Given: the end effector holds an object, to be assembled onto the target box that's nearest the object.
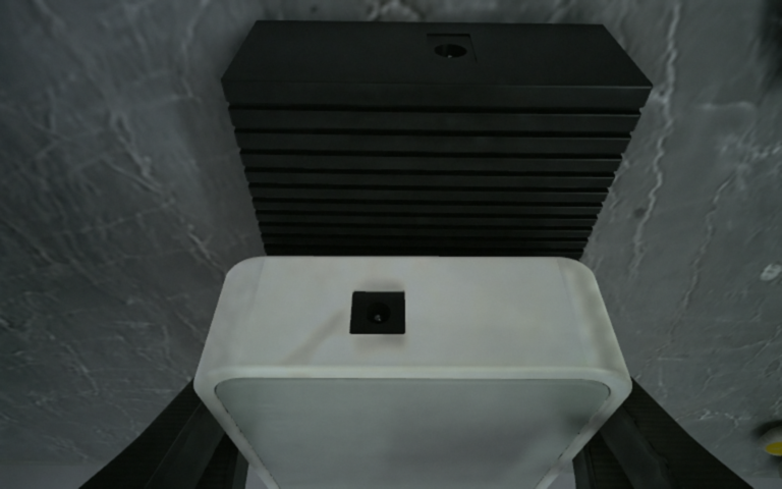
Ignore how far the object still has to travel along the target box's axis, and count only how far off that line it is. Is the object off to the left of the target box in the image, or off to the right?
It's off to the left.

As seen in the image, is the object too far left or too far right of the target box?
Too far left

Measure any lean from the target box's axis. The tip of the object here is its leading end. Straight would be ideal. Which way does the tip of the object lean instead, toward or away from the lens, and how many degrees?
Toward the lens, 4°

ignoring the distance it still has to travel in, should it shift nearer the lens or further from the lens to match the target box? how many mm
nearer the lens, 6.8 mm

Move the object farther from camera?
No

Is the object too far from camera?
Yes
